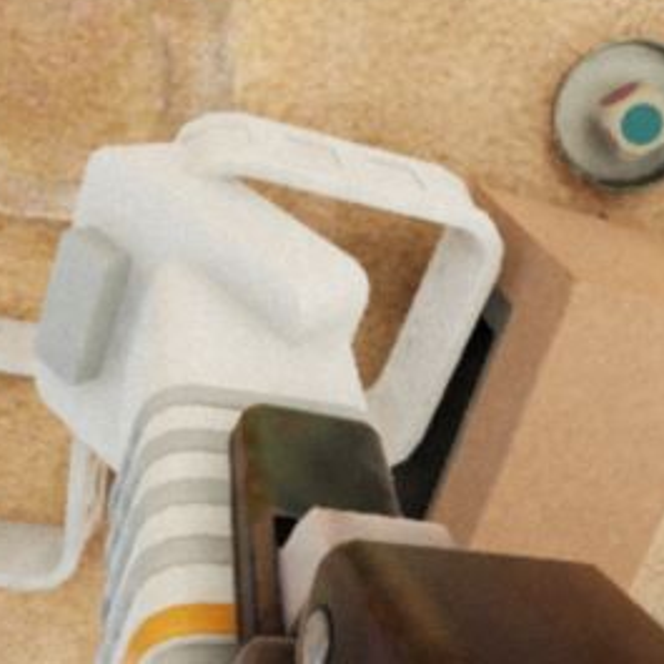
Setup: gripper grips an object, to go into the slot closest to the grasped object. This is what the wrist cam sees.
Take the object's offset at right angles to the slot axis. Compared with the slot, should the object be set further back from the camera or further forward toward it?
Further back

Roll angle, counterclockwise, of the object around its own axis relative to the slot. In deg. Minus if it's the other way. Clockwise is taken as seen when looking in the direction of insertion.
-7.2

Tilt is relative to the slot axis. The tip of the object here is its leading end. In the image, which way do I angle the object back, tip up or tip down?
Tip down

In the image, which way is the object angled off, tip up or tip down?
Tip up

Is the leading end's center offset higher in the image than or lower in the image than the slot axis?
Higher

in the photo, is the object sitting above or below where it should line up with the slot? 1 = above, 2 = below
1

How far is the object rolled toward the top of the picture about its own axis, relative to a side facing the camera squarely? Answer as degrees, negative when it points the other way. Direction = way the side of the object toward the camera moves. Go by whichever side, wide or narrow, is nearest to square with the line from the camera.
-29.8

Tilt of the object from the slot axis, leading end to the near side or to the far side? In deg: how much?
Far side, 4.2°

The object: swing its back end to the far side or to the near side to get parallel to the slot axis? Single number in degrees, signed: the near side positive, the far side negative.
-4.2

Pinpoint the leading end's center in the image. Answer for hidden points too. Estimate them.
[443, 329]

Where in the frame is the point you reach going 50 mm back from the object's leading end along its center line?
[253, 294]

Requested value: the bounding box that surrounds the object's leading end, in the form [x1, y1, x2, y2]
[388, 201, 509, 458]

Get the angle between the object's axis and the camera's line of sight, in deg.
63.5°

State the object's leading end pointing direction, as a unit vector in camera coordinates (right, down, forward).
[0.90, 0.22, 0.38]

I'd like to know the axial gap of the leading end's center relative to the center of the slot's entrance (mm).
4.2 mm

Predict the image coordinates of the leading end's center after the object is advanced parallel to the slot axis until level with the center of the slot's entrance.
[458, 332]
